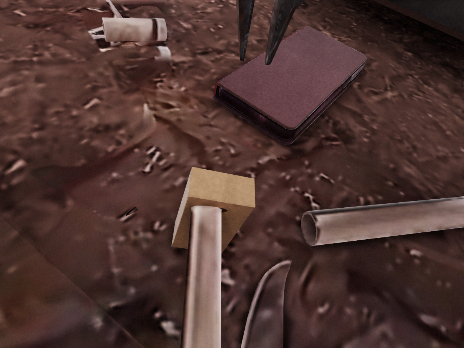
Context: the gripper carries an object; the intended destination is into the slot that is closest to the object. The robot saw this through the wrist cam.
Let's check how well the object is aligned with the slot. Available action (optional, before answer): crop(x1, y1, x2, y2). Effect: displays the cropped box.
crop(140, 180, 280, 320)
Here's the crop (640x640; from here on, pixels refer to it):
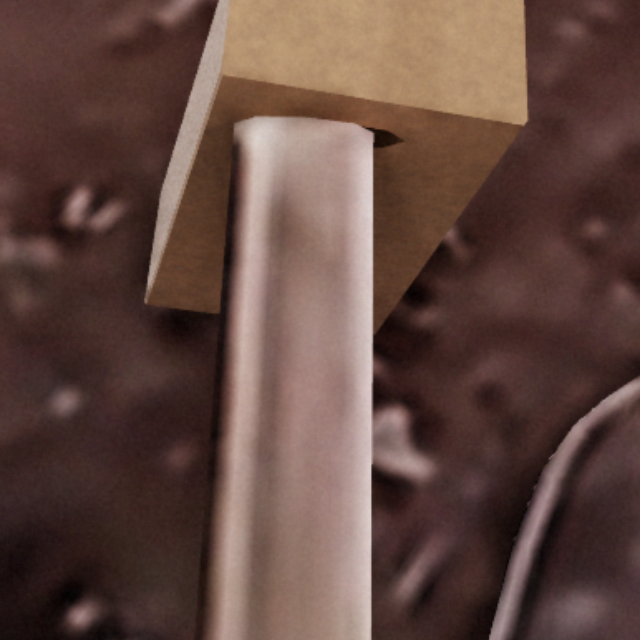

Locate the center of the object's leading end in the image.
(304, 127)

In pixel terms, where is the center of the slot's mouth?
(333, 134)

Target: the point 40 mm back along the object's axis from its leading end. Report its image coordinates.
(287, 546)

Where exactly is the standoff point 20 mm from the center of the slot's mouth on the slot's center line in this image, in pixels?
(320, 322)

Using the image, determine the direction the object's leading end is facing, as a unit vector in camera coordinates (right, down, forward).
[-0.02, -0.79, 0.61]

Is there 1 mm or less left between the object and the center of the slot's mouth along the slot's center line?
yes

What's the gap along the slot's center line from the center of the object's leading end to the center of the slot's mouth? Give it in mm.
0.6 mm

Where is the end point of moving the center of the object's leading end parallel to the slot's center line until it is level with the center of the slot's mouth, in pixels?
(304, 122)

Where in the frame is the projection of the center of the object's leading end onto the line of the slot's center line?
(332, 140)

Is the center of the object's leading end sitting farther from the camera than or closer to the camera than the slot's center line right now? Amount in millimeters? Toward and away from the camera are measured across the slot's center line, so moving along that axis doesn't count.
closer, 2.1 mm

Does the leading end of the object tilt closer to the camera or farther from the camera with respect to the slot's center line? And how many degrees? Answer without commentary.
farther, 1.0°

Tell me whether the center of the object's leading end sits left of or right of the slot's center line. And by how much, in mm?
left, 3.0 mm

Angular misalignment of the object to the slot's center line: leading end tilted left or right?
left

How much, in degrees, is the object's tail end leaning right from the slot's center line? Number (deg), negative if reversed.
2.0
